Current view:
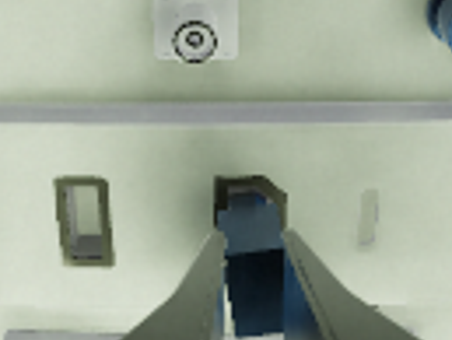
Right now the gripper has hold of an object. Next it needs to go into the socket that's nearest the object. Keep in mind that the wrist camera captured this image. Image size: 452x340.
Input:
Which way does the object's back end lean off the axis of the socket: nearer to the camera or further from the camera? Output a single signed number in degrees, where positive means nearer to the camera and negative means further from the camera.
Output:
0

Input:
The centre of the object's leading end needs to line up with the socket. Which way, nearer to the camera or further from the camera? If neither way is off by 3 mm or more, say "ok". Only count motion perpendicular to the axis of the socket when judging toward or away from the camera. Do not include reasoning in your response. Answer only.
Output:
ok
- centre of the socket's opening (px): (249, 222)
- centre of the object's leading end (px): (251, 223)
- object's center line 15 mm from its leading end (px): (254, 261)
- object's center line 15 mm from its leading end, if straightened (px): (255, 260)
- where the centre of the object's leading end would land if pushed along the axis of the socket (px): (251, 221)
